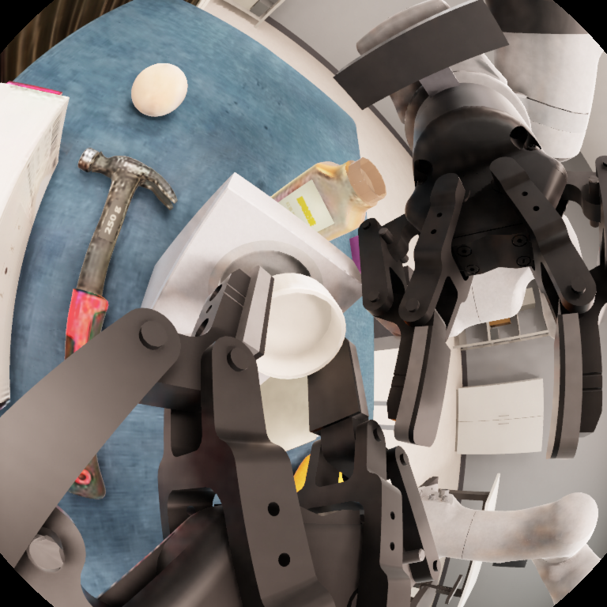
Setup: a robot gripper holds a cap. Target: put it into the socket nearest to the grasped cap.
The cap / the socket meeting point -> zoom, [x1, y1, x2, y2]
[160, 170, 380, 390]
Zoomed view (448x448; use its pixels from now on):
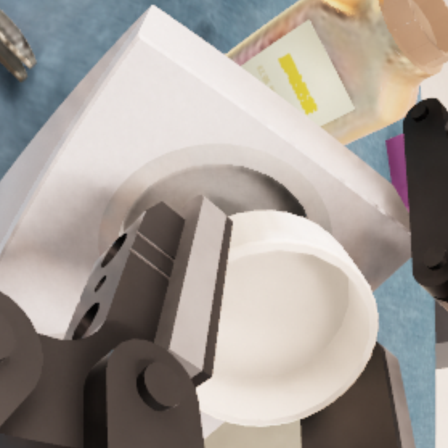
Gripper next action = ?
Swing the cap's tail end 3.6 deg left and 11.0 deg away from the camera, pivoting on its leading end. Move the cap 8 mm left. Then push it straight in.
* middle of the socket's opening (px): (216, 252)
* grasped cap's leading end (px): (259, 301)
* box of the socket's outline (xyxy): [118, 164, 312, 323]
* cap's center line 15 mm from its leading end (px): (271, 342)
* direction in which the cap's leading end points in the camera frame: [-0.20, -0.45, 0.87]
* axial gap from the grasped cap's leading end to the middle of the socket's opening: 17 mm
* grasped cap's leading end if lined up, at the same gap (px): (218, 301)
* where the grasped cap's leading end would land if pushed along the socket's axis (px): (252, 252)
